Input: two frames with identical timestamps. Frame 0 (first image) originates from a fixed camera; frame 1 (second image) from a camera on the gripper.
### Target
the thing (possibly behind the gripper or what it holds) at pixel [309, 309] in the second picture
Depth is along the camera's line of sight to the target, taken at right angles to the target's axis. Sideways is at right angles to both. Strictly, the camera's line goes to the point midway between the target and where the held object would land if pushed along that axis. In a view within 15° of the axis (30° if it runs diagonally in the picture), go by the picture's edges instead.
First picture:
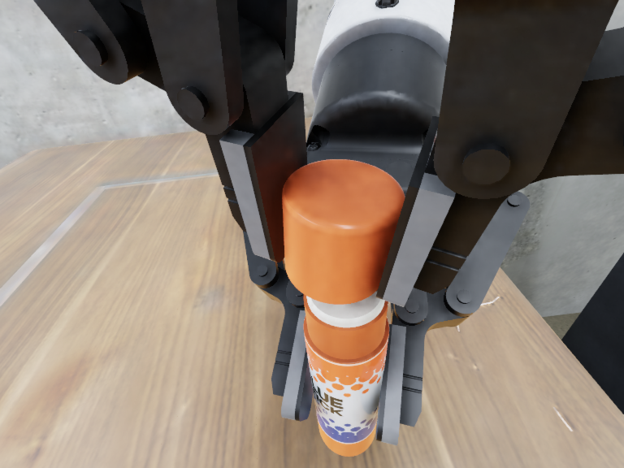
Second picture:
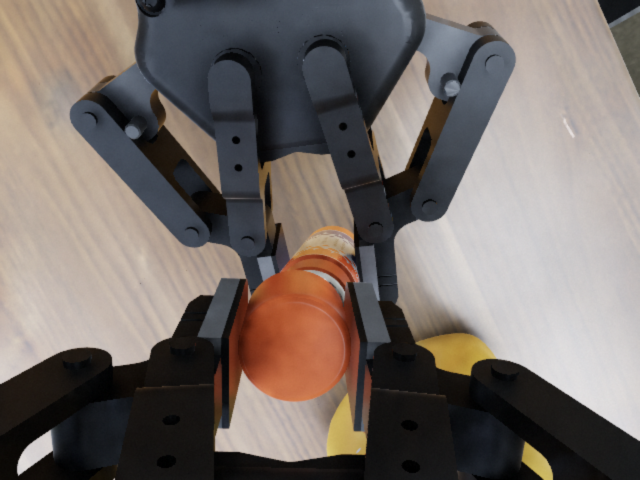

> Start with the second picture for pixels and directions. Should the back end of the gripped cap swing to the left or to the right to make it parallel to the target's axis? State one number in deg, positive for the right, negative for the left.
-8.4

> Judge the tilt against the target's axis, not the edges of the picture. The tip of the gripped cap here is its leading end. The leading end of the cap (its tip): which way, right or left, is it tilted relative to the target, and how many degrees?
Left, 8.4°

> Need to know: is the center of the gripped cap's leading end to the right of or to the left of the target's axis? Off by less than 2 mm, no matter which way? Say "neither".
Left
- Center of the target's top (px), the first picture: [344, 288]
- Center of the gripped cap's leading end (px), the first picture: [335, 262]
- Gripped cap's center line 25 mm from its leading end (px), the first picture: [344, 186]
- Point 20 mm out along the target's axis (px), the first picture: [343, 233]
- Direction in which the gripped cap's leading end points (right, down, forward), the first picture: [-0.03, 0.73, 0.68]
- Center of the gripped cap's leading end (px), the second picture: [295, 317]
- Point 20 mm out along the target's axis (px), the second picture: [299, 329]
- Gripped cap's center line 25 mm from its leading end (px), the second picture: [294, 351]
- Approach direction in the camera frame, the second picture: [0.10, -0.14, 0.99]
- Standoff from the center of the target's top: 9.5 mm
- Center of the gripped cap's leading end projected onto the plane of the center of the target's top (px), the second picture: [300, 308]
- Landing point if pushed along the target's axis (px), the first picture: [336, 286]

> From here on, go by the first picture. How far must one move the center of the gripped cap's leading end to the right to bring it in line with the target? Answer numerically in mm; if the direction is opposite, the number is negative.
2.5

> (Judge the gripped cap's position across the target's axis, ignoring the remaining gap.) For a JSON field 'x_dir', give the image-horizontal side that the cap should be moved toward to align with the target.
right
